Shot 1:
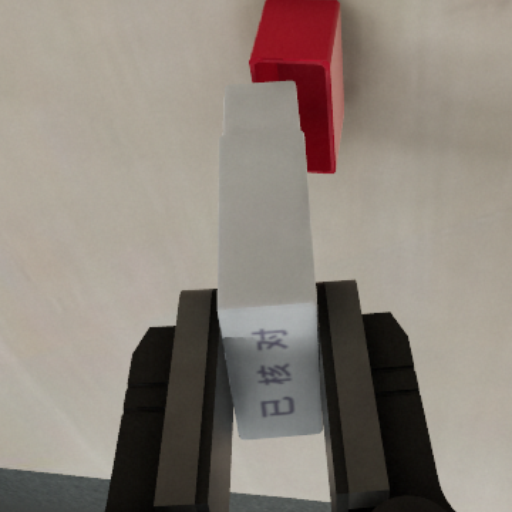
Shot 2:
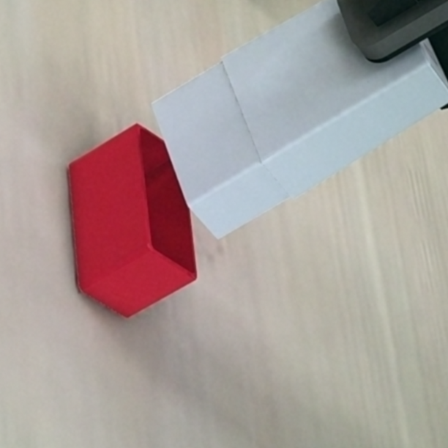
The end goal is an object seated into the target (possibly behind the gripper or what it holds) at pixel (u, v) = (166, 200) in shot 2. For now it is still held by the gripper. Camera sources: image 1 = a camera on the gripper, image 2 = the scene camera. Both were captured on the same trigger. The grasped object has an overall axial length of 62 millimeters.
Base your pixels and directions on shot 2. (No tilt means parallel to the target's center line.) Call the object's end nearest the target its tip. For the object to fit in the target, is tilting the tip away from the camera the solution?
Yes
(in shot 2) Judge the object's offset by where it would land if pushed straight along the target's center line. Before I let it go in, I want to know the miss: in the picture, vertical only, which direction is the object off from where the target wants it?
Up
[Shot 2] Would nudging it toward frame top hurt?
Yes
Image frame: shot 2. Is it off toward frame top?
Yes
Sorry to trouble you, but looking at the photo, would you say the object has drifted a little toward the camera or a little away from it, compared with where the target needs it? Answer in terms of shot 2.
toward
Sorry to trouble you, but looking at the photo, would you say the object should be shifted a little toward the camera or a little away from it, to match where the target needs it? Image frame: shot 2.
away
